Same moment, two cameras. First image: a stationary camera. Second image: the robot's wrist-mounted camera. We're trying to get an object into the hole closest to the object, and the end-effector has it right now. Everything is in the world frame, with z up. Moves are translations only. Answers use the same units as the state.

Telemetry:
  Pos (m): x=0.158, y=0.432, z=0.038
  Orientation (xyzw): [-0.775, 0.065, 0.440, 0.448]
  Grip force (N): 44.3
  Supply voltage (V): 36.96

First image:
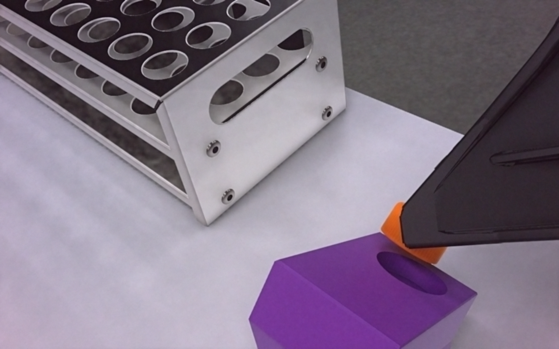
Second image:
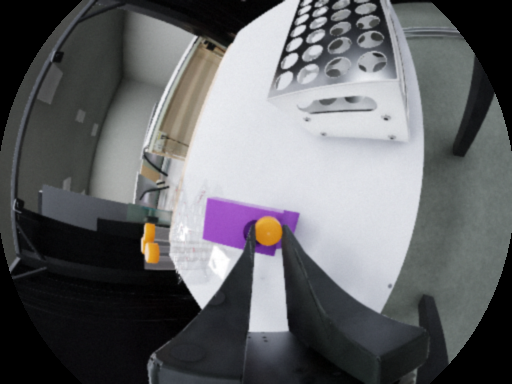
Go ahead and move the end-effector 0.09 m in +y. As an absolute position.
x=0.158, y=0.522, z=0.038
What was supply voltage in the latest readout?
36.96 V
